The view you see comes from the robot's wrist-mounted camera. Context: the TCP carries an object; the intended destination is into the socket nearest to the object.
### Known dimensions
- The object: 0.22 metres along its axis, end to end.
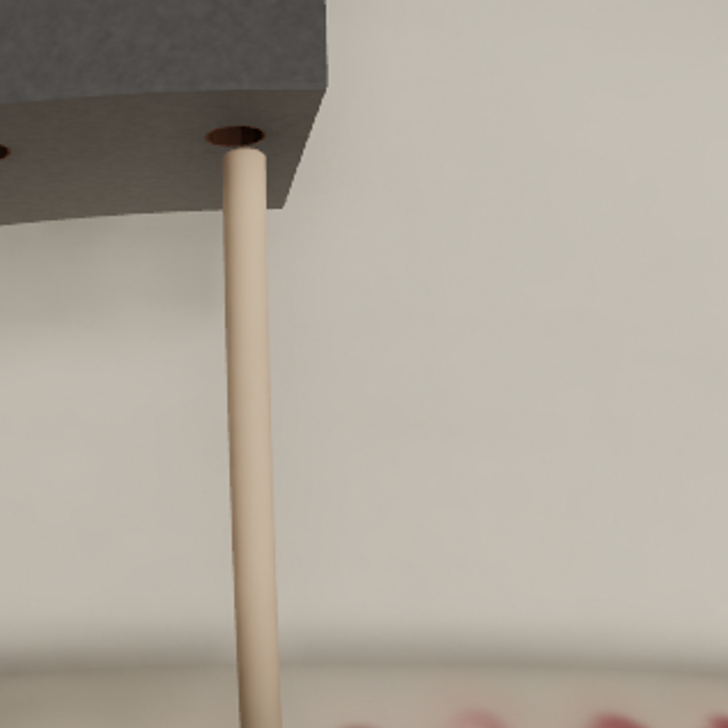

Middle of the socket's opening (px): (235, 136)
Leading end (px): (243, 153)
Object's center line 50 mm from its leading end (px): (256, 639)
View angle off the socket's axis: 68°
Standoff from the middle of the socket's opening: 2.8 mm
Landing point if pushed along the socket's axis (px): (243, 128)

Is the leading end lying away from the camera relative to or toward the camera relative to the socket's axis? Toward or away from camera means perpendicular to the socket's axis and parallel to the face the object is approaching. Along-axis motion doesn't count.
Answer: Toward

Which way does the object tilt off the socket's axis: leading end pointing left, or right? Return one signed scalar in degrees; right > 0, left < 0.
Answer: 0
